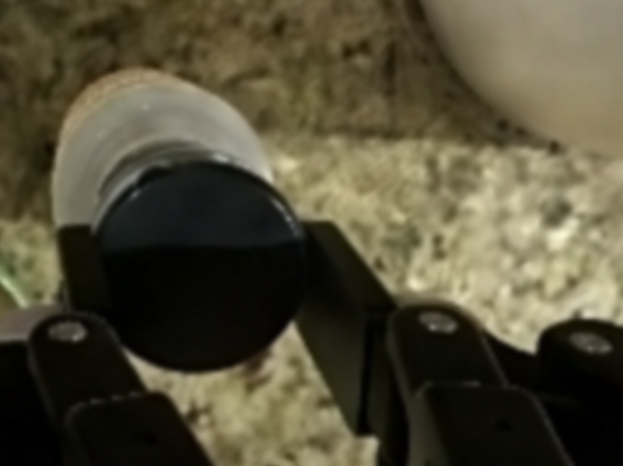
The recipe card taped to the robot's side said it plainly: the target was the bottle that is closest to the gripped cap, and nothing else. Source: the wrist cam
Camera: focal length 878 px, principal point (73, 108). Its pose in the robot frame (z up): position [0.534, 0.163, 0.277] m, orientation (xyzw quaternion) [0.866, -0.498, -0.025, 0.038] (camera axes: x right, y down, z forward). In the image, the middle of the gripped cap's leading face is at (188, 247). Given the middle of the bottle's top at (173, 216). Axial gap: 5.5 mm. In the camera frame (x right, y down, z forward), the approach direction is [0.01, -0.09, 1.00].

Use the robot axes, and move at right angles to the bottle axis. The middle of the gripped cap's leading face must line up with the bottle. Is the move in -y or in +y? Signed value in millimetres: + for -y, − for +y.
-4.4

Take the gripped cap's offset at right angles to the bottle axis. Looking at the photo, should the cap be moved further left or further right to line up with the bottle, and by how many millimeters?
Further left, 2.2 mm

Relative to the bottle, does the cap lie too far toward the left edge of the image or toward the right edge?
It lies too far toward the right edge.

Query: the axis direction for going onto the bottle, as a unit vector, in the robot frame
[0.00, 0.00, -1.00]

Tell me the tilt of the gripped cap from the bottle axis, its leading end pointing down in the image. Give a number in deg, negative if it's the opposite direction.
-5

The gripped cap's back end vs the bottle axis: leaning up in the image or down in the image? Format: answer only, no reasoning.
Down

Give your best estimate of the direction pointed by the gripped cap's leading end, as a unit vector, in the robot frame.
[0.06, 0.08, -1.00]

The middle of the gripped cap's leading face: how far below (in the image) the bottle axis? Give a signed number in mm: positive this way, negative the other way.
4.9

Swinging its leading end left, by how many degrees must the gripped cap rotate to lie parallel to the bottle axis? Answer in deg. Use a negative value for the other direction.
-2
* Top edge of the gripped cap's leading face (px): (190, 146)
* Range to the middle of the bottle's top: 17.8 cm
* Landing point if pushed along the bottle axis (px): (184, 240)
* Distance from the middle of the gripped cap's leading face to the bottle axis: 5.4 mm
